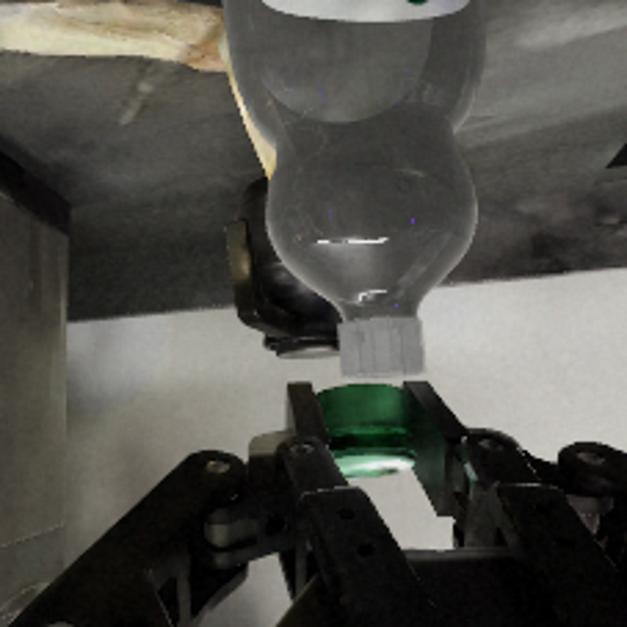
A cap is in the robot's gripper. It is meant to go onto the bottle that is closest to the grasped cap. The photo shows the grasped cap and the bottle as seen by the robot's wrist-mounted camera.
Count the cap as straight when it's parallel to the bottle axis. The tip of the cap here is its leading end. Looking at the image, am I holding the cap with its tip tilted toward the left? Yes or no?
Yes
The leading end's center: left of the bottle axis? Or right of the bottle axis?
left
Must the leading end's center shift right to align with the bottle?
yes
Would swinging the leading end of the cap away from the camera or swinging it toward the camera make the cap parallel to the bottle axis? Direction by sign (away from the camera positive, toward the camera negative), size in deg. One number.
-17
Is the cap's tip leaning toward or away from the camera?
It's leaning away from the camera.
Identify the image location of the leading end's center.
(355, 401)
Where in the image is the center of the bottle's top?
(384, 376)
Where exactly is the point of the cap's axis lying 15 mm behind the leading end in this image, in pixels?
(361, 450)
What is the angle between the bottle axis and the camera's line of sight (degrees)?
86 degrees
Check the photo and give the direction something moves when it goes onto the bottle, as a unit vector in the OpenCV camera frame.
[-0.04, -0.98, 0.17]
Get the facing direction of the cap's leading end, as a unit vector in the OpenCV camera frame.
[-0.03, -0.89, 0.45]
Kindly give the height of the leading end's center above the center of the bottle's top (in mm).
6.9 mm
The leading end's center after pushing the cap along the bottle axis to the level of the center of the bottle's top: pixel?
(353, 377)
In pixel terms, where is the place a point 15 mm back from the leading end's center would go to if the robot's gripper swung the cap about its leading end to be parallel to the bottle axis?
(359, 452)
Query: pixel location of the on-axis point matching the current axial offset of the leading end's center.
(386, 399)
